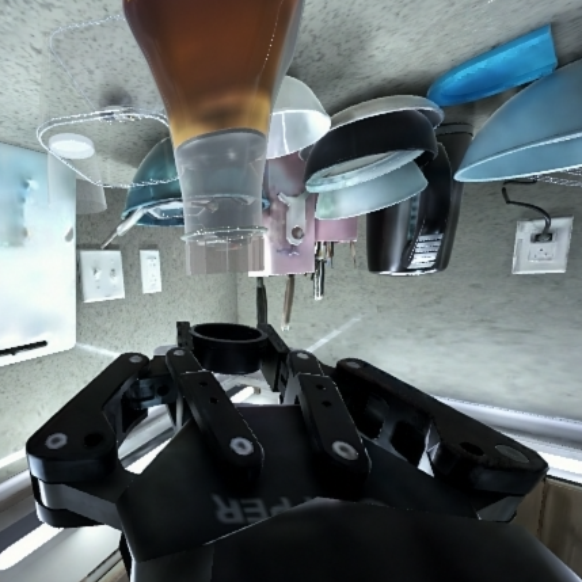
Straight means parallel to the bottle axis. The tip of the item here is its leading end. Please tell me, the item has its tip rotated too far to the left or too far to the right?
Too far to the right.
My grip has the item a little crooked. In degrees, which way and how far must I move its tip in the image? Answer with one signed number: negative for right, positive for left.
5°
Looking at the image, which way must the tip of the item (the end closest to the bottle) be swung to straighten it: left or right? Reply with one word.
left
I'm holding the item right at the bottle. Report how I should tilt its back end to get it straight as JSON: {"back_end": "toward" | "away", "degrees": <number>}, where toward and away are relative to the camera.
{"back_end": "toward", "degrees": 2}
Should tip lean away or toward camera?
away
